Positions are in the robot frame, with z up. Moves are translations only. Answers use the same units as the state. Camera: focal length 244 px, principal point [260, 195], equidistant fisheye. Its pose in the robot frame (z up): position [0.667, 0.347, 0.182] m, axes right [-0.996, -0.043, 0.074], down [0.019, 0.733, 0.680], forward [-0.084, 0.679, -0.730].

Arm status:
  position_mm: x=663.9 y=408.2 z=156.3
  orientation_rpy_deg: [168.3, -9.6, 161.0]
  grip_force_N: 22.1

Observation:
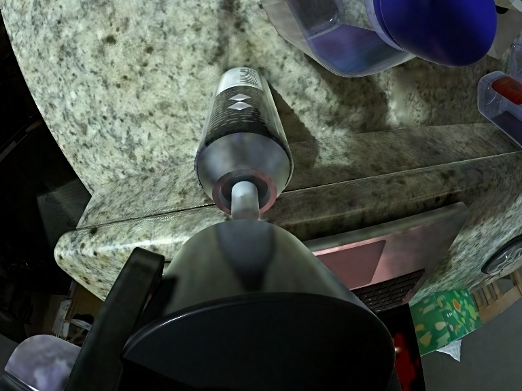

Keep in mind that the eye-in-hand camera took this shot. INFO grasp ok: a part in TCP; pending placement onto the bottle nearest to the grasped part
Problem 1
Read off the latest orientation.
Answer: [168.3, -9.6, 161.0]
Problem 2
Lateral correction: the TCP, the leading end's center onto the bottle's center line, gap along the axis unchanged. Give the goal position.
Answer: x=662.0 y=408.5 z=156.3
